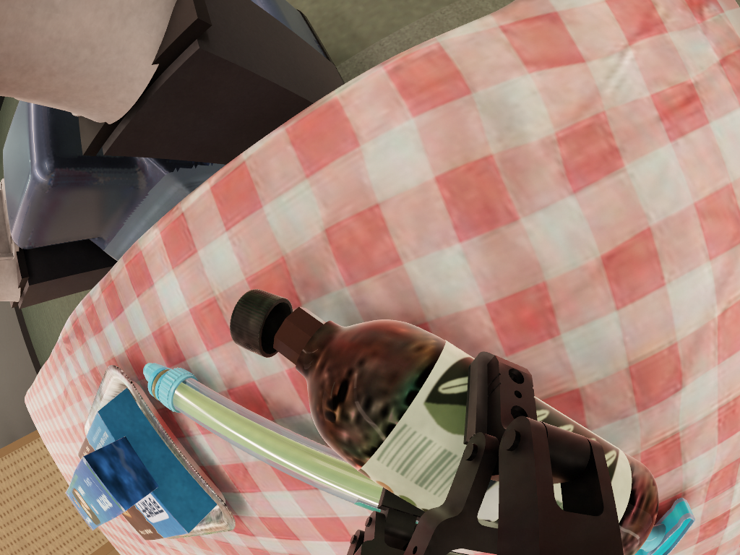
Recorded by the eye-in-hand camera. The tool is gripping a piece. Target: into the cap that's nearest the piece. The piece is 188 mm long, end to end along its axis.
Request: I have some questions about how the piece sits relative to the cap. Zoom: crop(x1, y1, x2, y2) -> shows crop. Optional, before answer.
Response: crop(240, 190, 500, 450)
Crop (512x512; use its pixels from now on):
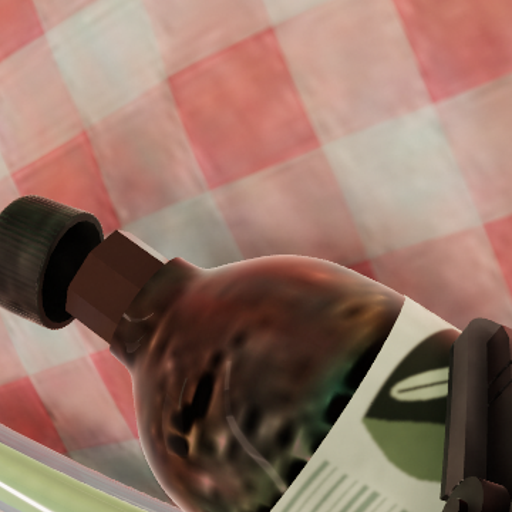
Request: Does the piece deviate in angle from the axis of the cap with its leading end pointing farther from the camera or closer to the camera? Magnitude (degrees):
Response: closer, 6°
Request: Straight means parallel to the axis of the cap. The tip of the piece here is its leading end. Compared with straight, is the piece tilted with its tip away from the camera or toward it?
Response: It's tilted with its tip toward the camera.
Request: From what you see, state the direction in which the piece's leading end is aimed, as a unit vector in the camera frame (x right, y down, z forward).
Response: [-0.82, -0.52, 0.22]
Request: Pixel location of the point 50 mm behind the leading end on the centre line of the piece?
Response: (281, 399)
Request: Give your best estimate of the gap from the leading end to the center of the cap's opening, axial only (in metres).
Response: 0.0057 m
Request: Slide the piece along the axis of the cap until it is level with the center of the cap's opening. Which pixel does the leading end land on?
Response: (77, 263)
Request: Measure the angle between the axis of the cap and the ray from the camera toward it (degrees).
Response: 62°
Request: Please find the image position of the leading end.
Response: (97, 270)
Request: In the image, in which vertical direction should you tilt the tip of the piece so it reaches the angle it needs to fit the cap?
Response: Down
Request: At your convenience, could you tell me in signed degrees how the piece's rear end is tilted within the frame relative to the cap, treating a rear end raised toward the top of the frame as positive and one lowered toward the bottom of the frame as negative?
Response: -16°
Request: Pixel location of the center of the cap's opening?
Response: (72, 272)
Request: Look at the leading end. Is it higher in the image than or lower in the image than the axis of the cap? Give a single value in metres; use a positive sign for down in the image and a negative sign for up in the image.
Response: -0.0024
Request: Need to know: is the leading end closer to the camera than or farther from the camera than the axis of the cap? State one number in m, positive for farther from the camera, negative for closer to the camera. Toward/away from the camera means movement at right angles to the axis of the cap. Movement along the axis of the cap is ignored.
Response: +0.0003
